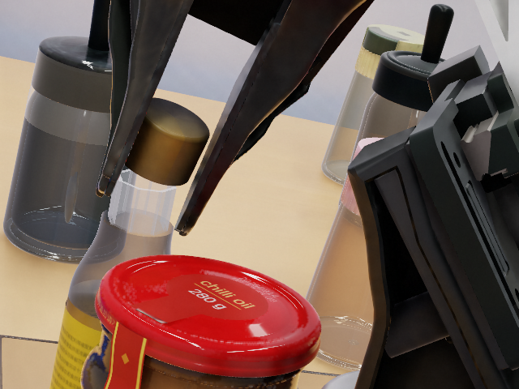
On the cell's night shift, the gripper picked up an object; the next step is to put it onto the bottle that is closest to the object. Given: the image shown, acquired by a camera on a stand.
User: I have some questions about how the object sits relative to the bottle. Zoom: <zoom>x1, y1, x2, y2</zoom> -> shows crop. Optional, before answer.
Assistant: <zoom>70, 80, 220, 230</zoom>
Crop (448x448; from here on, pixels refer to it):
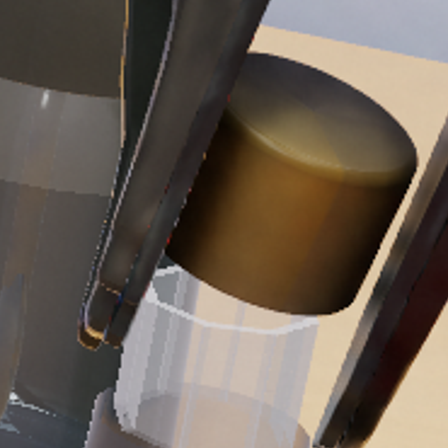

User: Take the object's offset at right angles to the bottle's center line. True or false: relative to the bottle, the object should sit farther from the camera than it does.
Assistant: False

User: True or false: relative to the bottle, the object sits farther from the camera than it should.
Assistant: True

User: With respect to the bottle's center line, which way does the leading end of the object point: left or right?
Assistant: left

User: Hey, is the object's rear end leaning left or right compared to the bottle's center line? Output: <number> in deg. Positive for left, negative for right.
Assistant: -12

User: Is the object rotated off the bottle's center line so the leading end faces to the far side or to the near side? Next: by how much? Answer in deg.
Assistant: far side, 7°

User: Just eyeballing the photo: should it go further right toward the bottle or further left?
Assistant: It should go further left.

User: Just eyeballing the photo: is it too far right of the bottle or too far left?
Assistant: It's too far right.

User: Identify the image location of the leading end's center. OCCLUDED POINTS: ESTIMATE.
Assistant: (247, 250)

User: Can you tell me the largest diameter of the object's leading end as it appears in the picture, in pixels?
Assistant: 238 px

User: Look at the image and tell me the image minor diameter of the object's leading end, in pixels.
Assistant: 98 px

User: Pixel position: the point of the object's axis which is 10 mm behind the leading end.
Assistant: (281, 177)

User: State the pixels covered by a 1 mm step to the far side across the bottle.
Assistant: 2.9

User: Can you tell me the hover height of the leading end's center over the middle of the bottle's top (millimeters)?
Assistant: 3.8 mm

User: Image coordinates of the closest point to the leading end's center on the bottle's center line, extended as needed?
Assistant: (234, 267)

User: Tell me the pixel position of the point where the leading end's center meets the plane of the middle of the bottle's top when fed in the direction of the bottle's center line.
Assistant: (240, 281)

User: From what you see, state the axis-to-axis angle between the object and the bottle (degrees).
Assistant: 14°
